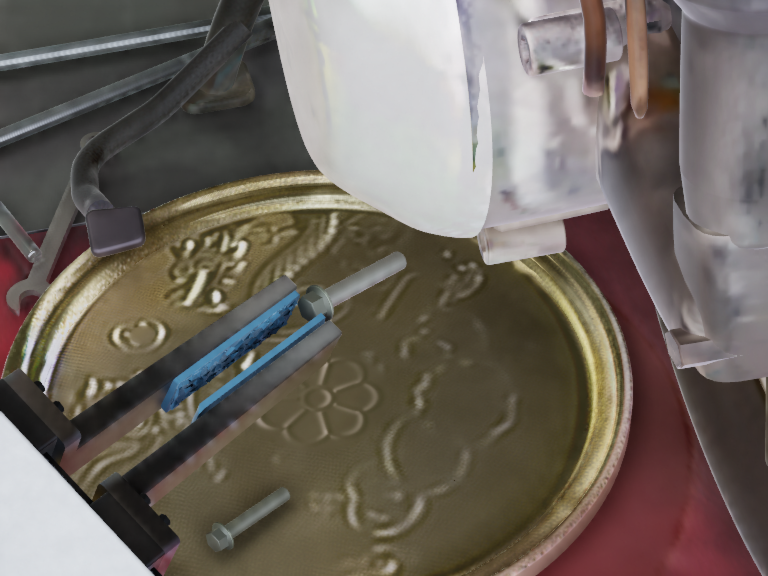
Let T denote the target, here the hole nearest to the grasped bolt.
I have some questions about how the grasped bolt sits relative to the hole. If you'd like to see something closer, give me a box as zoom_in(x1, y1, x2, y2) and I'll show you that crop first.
zoom_in(280, 100, 540, 360)
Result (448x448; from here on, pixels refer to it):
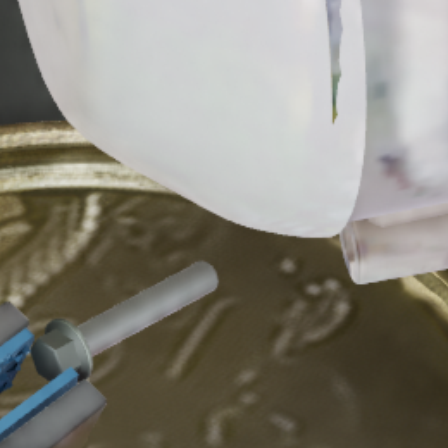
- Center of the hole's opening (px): (348, 245)
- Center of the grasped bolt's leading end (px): (208, 274)
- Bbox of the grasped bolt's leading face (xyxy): [197, 259, 220, 289]
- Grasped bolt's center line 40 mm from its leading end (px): (44, 362)
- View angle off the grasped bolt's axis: 55°
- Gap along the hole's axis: 29 mm
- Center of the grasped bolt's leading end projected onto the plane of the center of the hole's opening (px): (359, 245)
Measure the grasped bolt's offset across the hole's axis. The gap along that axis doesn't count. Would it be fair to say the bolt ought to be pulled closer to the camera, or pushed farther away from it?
pushed
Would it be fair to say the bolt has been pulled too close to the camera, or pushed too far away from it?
pulled
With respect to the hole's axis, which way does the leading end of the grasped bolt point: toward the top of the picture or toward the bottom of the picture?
Up
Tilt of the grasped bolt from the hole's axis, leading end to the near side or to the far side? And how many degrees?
Far side, 27°
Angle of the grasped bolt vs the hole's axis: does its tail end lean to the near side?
Yes
